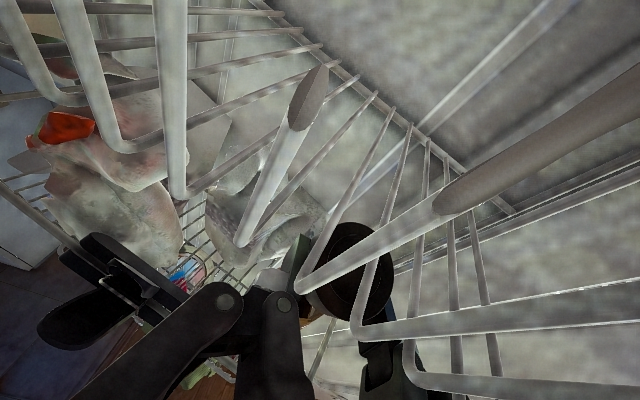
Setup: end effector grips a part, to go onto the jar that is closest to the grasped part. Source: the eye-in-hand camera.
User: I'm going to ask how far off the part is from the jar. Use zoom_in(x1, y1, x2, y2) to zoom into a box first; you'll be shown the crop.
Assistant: zoom_in(250, 210, 390, 350)
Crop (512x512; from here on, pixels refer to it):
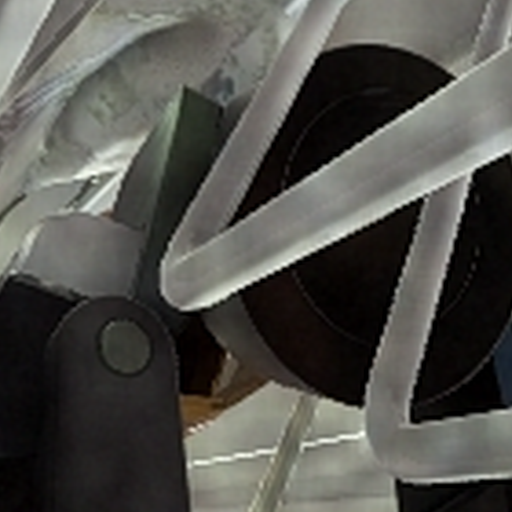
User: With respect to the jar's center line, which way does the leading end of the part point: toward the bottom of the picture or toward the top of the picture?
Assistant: Up
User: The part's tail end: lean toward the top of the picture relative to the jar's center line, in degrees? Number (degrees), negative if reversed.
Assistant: -11
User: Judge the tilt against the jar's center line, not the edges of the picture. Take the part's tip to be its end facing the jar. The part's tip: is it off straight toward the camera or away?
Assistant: Away, by 12°.
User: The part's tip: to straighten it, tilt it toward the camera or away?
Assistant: Toward, by 12°.
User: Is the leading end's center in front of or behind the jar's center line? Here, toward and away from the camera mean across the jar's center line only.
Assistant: Behind
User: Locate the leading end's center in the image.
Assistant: [321, 219]
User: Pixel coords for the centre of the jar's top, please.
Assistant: [204, 283]
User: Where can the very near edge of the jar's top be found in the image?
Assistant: [108, 338]
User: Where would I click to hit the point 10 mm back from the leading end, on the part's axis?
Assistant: [355, 216]
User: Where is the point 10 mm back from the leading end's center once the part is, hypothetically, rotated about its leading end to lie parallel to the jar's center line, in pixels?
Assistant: [360, 196]
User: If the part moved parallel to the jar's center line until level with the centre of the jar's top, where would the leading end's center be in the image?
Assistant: [221, 277]
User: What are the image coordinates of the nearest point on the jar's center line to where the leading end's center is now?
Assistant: [302, 225]
